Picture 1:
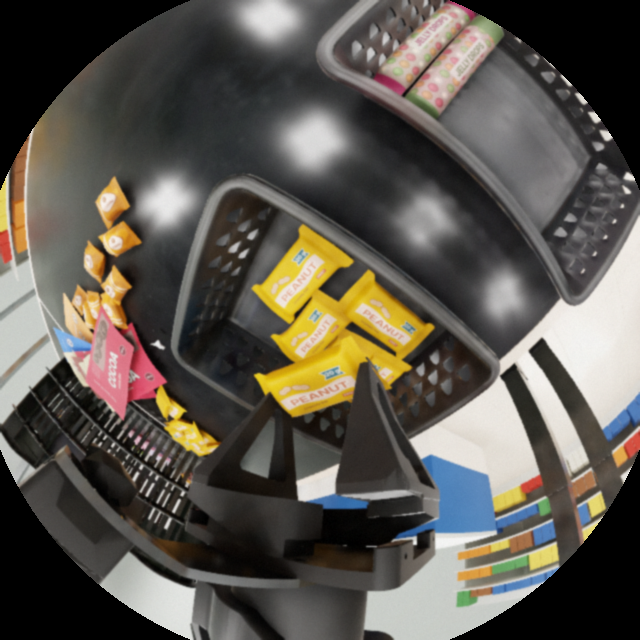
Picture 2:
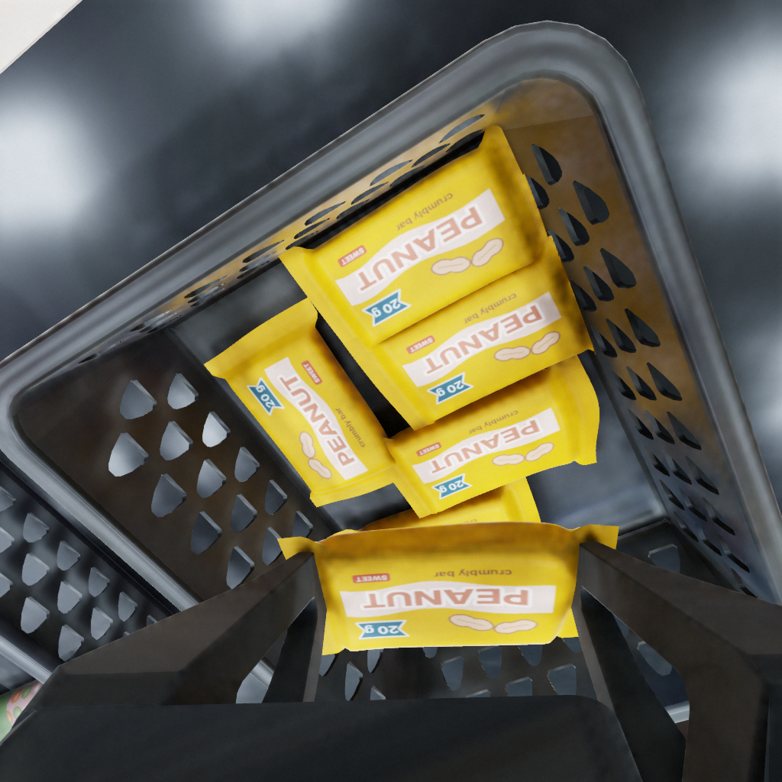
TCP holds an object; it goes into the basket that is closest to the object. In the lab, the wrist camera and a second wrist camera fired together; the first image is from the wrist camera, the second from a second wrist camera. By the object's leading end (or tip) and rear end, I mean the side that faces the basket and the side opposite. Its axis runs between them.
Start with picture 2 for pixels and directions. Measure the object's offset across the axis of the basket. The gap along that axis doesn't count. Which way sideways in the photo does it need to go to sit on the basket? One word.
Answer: right

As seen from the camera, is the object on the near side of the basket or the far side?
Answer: near

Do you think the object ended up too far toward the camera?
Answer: Yes
